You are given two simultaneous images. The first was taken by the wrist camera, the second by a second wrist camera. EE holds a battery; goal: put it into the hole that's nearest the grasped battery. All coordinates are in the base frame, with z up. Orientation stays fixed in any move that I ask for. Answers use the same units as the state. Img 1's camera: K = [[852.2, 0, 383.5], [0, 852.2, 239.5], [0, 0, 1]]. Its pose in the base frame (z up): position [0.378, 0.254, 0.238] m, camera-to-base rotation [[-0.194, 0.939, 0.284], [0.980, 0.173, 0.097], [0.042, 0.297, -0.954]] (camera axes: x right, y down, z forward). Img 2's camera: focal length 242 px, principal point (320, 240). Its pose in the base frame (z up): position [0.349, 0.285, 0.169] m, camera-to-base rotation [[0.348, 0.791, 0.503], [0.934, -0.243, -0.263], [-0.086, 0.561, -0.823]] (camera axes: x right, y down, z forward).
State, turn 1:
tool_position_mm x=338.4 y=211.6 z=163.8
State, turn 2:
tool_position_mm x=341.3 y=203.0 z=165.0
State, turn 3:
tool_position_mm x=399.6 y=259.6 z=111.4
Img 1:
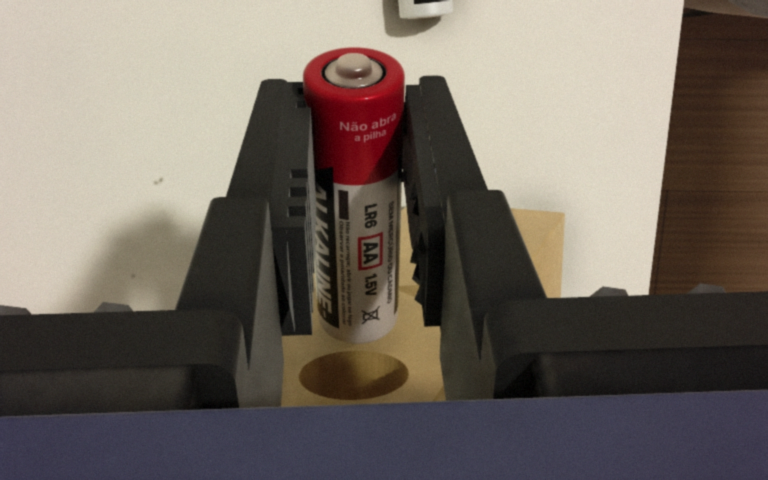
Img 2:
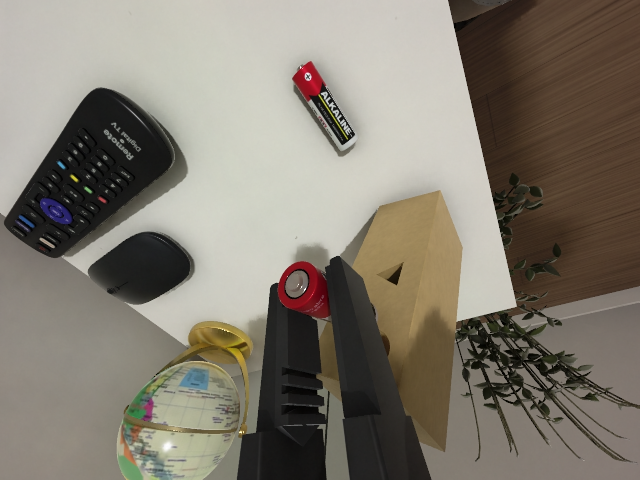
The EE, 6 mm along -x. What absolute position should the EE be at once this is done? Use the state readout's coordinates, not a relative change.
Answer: x=393.6 y=259.6 z=111.4
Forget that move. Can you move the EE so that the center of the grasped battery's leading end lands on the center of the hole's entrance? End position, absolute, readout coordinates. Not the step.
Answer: x=405.0 y=259.8 z=123.0
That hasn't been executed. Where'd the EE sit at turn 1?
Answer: x=338.4 y=211.6 z=163.8
